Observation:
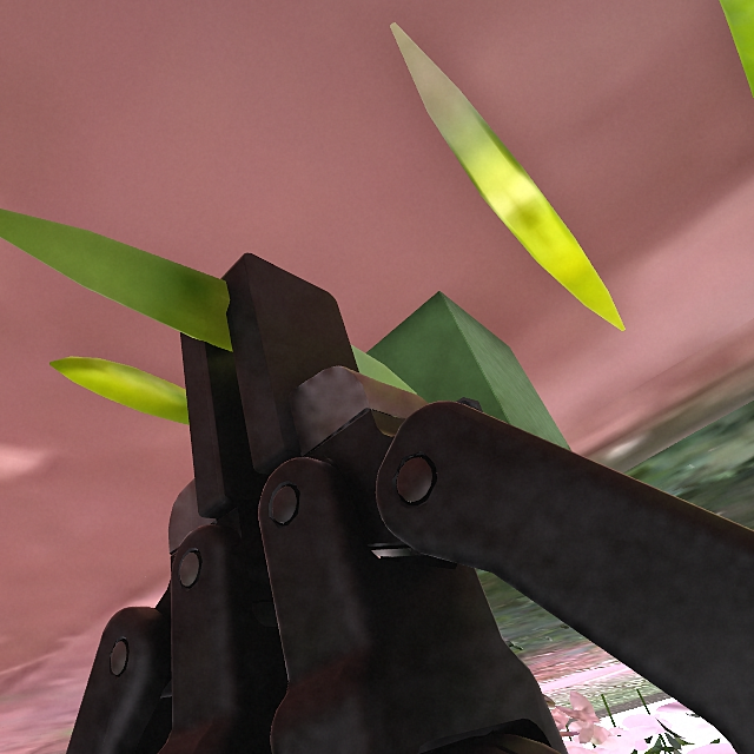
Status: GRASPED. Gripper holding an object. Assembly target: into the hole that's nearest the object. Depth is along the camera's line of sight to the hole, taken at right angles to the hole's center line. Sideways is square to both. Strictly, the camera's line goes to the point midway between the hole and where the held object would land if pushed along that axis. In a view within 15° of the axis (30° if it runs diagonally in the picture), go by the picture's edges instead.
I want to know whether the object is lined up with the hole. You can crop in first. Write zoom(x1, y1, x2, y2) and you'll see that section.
zoom(320, 270, 520, 470)
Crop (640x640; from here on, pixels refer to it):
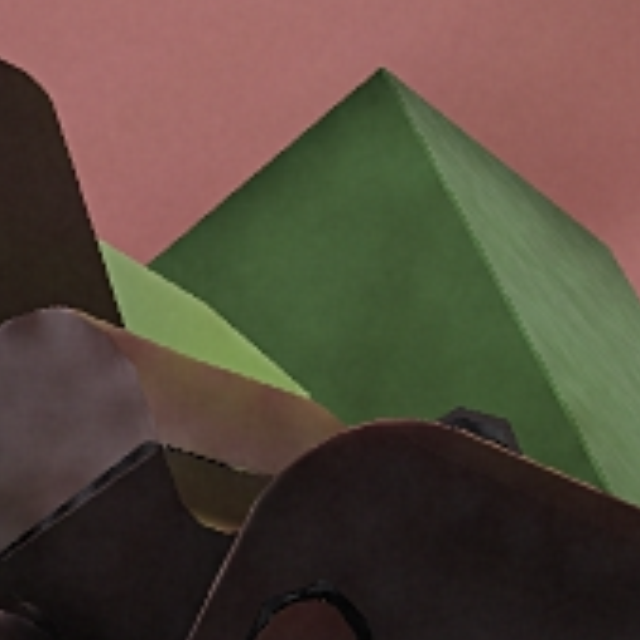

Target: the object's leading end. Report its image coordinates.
[307, 401]

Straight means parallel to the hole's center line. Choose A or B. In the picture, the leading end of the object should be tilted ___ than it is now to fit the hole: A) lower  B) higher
A

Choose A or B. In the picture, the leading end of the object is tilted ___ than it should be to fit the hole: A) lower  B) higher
B

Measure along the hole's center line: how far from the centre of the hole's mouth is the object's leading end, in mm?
18 mm

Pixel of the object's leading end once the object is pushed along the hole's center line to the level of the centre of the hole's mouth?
[439, 474]

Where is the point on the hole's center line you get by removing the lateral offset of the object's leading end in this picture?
[321, 409]

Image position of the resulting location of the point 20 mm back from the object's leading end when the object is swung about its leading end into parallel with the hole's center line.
[132, 305]

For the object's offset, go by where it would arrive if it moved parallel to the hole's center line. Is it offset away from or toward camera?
Away

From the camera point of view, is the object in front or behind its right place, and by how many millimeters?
Behind, 2 mm

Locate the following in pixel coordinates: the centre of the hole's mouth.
[454, 482]

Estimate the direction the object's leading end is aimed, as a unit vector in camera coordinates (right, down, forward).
[0.62, 0.26, 0.74]

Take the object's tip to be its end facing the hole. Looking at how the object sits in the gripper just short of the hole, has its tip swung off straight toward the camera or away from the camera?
Its tip has swung 5.1° away from the camera.

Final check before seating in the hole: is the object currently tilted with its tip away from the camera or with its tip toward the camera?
It is tilted with its tip 5.1° away from the camera.

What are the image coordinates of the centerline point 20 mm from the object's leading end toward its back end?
[138, 333]

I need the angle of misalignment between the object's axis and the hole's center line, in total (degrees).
6.6°
